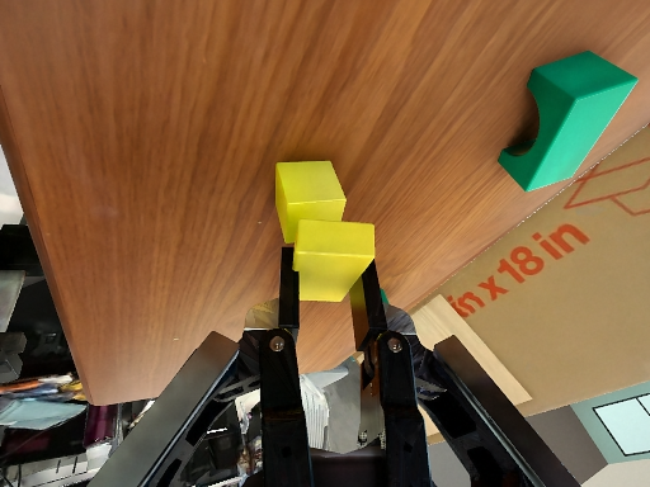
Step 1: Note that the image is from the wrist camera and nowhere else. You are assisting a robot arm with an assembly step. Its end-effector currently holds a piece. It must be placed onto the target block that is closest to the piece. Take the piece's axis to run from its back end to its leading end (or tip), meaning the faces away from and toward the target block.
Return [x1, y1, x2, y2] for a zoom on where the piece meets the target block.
[250, 160, 440, 350]
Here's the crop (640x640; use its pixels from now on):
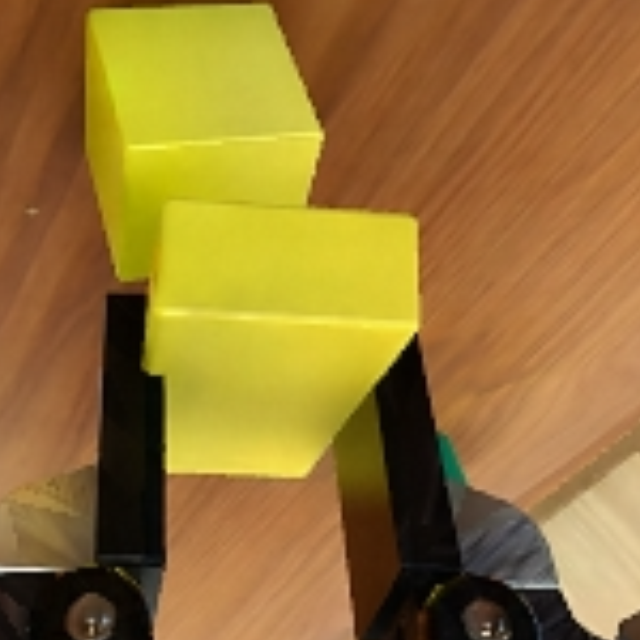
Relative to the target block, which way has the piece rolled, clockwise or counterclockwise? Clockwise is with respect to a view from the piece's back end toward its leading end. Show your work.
Across its leading end, its midline runs from (144, 305) to (353, 317)
Matched to the target block, that would run from (145, 304) to (352, 318)
So it's rolled about 2° counterclockwise
So: Counterclockwise
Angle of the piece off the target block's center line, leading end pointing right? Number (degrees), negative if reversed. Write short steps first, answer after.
Leading end at (250, 311)
10 mm back along its center line: (251, 380)
If it were straight, that would be at (270, 373)
The difference has a component of 20.8 px left
At about 7.6 px/mm, that's 20.8 / 7.6 = 2.7 mm
Its back end leans asin(2.7 / 10) = 16° that way, so its leading end points right
So: 16
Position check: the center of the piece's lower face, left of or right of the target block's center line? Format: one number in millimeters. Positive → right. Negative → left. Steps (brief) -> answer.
Leading end at (250, 311), target block at (217, 214)
Gap along the axis ≈ 17.9 mm
Pushed straight on, it lands at (219, 213)
Its miss has a component of 1.5 px right
Scale that way ≈ 6.84 px/mm
Offset = 1.5 / 6.84 = 0.2 mm
So: 0.2
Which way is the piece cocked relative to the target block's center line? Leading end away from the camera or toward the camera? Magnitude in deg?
Toward, 7 degrees
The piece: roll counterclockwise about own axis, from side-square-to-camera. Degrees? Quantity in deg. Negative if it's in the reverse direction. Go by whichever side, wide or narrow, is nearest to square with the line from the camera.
-9
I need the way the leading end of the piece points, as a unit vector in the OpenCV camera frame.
[-0.01, -0.90, 0.43]
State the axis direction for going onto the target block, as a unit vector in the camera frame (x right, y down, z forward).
[-0.26, -0.79, 0.56]
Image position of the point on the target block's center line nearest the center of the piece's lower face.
(249, 312)
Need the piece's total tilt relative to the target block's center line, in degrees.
18 degrees
